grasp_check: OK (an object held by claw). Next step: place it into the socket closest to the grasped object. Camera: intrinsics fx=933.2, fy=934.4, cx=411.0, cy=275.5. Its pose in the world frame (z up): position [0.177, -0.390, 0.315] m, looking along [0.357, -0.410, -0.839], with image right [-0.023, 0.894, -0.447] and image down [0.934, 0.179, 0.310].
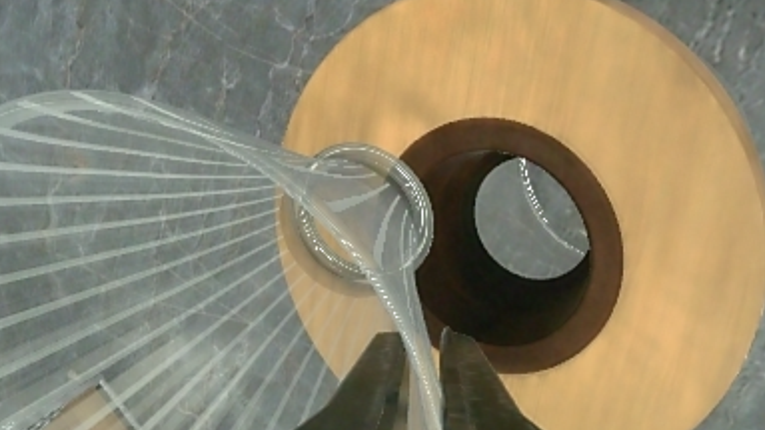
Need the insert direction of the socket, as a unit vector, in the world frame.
[0.00, 0.00, -1.00]
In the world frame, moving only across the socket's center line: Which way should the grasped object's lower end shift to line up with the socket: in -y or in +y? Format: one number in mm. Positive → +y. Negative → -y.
24.0
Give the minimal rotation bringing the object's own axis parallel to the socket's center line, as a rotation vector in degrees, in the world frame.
[5, -6, 0]
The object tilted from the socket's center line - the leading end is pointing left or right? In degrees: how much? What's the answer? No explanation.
left, 5 degrees
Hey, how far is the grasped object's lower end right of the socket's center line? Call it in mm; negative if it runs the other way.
-23.8
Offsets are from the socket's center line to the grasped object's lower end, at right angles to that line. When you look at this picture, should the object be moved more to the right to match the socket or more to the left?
right
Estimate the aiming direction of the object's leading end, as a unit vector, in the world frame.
[-0.11, -0.08, -0.99]
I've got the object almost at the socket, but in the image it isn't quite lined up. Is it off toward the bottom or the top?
top
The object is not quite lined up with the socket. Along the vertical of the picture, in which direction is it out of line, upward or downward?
Upward
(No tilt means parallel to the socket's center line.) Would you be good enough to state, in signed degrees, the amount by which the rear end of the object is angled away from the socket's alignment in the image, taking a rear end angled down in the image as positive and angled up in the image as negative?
+6°
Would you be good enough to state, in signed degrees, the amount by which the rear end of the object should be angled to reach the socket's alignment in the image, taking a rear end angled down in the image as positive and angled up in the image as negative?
-6°
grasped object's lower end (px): (364, 213)
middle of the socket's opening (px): (490, 251)
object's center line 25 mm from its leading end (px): (313, 259)
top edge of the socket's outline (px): (493, 151)
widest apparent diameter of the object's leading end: 152 px
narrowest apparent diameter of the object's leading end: 126 px
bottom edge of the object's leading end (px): (369, 281)
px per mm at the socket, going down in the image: 4.1
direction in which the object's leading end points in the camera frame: [0.37, -0.42, 0.83]
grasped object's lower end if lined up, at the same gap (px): (461, 273)
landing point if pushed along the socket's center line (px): (398, 195)
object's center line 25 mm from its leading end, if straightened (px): (303, 245)
